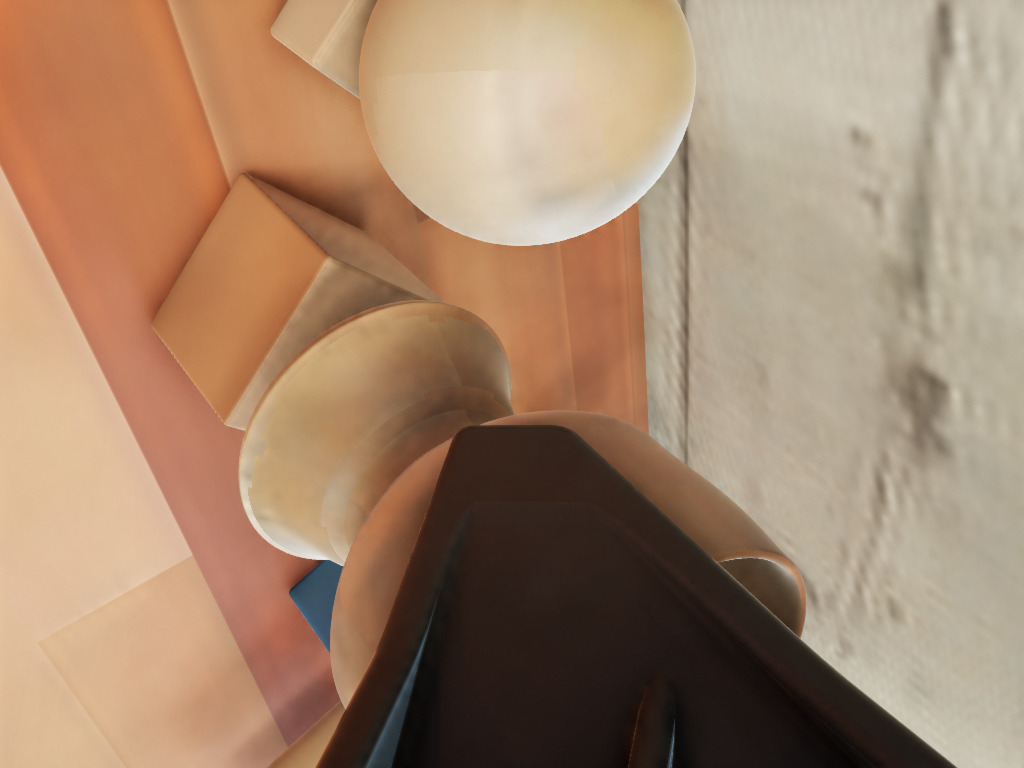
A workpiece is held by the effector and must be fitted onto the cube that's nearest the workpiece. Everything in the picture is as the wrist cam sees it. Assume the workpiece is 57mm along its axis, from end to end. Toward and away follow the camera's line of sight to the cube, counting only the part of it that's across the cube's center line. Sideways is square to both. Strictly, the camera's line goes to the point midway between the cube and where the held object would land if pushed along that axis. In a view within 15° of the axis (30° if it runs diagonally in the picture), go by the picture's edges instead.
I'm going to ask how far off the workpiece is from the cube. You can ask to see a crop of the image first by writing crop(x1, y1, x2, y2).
crop(110, 120, 660, 670)
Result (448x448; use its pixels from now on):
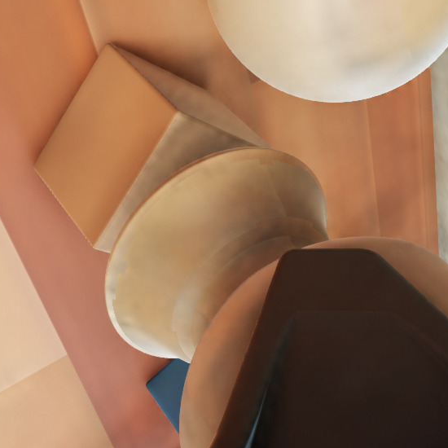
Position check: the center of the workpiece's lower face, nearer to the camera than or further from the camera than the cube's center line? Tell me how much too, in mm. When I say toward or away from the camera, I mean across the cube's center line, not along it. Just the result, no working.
Nearer, 6 mm
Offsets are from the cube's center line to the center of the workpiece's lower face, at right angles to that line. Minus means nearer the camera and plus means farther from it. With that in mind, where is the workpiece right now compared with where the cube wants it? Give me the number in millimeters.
-6 mm
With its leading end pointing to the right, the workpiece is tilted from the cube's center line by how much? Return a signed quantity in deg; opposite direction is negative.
0
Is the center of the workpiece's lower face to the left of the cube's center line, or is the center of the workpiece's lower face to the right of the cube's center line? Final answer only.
Left
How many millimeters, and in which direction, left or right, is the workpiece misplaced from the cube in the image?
3 mm, left
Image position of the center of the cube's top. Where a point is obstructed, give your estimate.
(192, 202)
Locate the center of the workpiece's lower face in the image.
(216, 251)
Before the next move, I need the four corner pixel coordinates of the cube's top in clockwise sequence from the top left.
(180, 109), (285, 160), (203, 282), (90, 248)
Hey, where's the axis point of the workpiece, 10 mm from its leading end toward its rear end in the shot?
(247, 285)
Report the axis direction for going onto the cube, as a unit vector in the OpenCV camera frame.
[-0.57, -0.52, 0.64]
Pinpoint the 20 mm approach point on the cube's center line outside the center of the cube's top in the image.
(248, 262)
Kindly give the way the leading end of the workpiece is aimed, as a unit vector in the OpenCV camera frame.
[-0.56, -0.53, 0.64]
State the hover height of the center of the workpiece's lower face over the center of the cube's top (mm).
18 mm
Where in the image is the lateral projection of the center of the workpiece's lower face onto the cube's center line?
(243, 257)
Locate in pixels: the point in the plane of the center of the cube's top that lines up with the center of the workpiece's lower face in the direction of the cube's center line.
(166, 195)
